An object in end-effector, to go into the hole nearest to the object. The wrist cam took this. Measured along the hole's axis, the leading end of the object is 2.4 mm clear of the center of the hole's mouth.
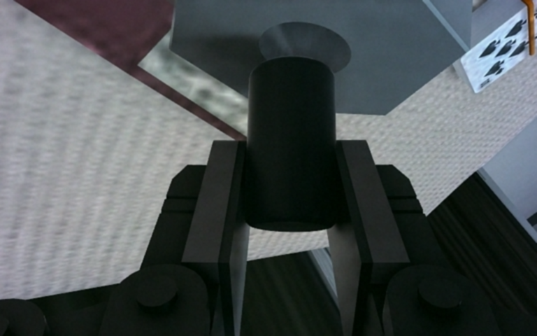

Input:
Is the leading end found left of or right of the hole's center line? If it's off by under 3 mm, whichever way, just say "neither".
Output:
neither
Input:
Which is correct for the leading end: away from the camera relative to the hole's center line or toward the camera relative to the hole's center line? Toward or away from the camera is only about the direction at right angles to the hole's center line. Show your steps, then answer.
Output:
Leading end at (291, 73), hole at (304, 51)
Gap along the axis ≈ 2.4 mm
Pushed straight in, it lands at (293, 63)
Its miss has a component of 13.6 px away from the camera
Scale that way ≈ 2.73 px/mm
Offset = 13.6 / 2.73 = 5.0 mm
Final answer: away
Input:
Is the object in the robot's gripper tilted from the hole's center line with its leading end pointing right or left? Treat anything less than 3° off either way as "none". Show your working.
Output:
Leading end at (291, 73)
30 mm back along its center line: (290, 218)
If it were straight, that would be at (265, 213)
The difference has a component of 25.7 px right
At about 5.34 px/mm, that's 25.7 / 5.34 = 4.8 mm
Its tail end leans asin(4.8 / 30) = 9° that way, so its leading end points left
Final answer: left
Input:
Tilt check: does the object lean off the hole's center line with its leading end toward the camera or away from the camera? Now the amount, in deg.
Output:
4° toward
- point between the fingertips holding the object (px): (288, 197)
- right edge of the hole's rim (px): (350, 59)
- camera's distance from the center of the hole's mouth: 9.6 cm
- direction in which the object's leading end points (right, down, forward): [0.02, -0.97, 0.26]
